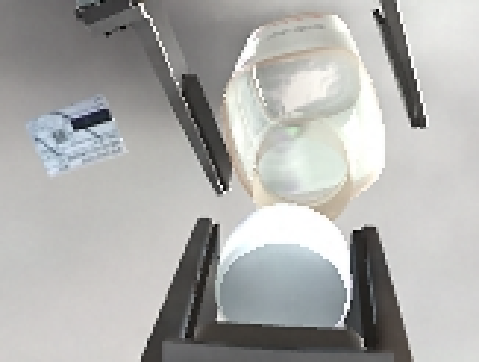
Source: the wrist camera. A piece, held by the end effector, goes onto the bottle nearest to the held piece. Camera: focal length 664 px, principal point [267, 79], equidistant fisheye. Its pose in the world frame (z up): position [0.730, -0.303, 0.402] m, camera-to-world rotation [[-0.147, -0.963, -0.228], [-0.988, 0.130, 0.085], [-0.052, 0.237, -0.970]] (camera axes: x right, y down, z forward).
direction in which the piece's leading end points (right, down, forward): [0.06, -0.25, 0.97]

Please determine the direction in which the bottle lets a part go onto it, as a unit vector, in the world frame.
[0.00, 0.00, -1.00]

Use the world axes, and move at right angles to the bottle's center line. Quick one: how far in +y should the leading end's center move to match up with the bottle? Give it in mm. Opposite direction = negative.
-6.4

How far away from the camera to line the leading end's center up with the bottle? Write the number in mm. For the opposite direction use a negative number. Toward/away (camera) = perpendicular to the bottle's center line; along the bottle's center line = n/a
-13.0

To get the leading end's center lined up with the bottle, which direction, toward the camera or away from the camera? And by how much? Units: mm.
toward, 13.0 mm

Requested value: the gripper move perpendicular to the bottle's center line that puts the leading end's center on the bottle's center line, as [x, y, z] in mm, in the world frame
[12.2, -6.4, 0.0]

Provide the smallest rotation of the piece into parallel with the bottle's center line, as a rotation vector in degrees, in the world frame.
[0, 1, 0]

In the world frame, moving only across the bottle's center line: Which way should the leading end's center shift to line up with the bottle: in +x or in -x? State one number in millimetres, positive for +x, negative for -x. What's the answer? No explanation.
12.2
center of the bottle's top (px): [301, 186]
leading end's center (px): [285, 260]
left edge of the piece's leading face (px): [222, 257]
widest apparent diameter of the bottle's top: 100 px
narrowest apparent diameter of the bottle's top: 91 px
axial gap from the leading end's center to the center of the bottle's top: 26.6 mm

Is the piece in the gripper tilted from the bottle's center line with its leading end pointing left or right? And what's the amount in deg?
0°

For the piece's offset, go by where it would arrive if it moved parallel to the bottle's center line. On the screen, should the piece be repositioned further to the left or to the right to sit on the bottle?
It should be repositioned further to the right.

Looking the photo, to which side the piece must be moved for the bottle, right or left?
Right
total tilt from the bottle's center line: 1°
